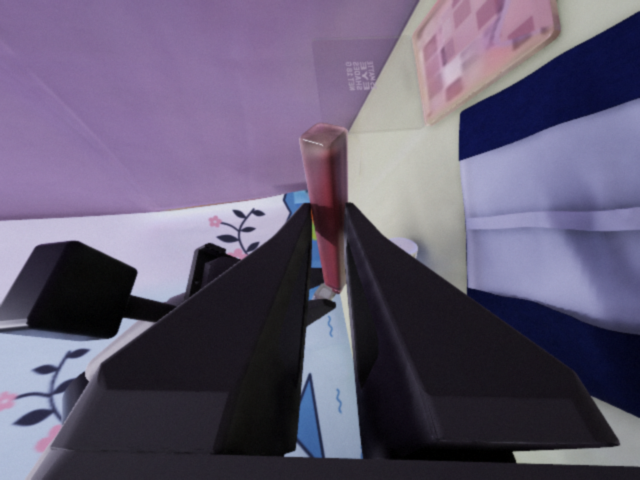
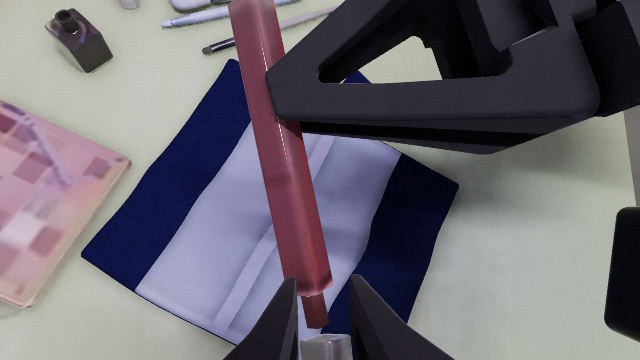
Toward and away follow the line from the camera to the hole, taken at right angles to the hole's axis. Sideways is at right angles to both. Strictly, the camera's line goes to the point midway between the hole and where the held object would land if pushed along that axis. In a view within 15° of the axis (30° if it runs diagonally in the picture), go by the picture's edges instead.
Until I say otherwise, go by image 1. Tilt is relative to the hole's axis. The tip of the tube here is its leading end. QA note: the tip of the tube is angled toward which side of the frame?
Right
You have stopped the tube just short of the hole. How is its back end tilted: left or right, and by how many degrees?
Left, 16°
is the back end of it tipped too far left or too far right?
left
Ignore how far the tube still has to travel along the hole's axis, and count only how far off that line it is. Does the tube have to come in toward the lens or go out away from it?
in
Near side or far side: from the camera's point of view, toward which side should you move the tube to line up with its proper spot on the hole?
Near side
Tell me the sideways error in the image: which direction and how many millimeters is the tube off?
Right, 5.6 mm
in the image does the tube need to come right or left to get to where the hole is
left
